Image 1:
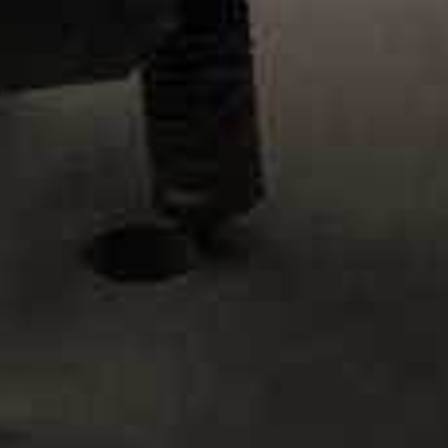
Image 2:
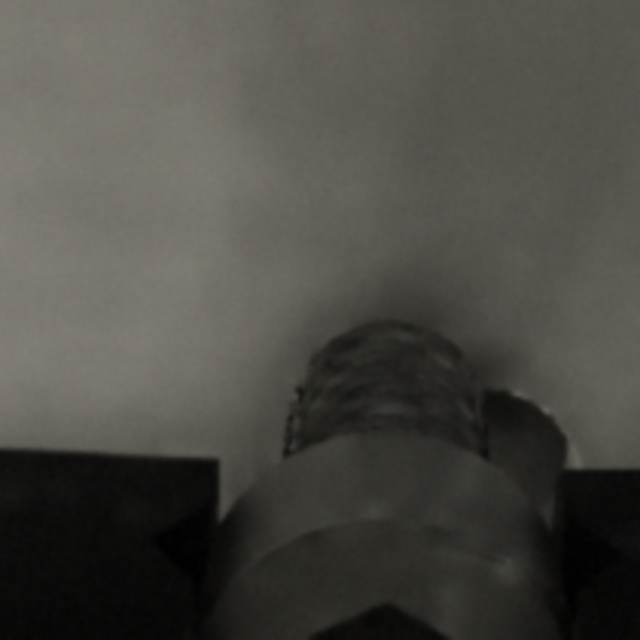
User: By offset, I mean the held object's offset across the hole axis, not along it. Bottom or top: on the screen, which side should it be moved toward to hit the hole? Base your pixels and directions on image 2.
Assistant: bottom

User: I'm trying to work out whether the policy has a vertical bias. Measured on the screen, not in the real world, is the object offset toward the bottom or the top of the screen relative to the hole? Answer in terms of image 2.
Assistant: Top

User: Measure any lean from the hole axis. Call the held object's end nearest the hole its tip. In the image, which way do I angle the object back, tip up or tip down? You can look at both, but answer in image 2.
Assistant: Tip down

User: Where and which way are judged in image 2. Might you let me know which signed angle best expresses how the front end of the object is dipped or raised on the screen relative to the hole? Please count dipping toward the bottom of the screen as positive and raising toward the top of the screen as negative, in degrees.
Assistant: -6°

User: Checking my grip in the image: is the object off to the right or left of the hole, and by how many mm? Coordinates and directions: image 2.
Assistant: Left, 4.2 mm

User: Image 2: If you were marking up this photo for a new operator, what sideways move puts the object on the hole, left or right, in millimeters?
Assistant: Right, 4.2 mm

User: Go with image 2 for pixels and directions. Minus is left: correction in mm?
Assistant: 4.2 mm
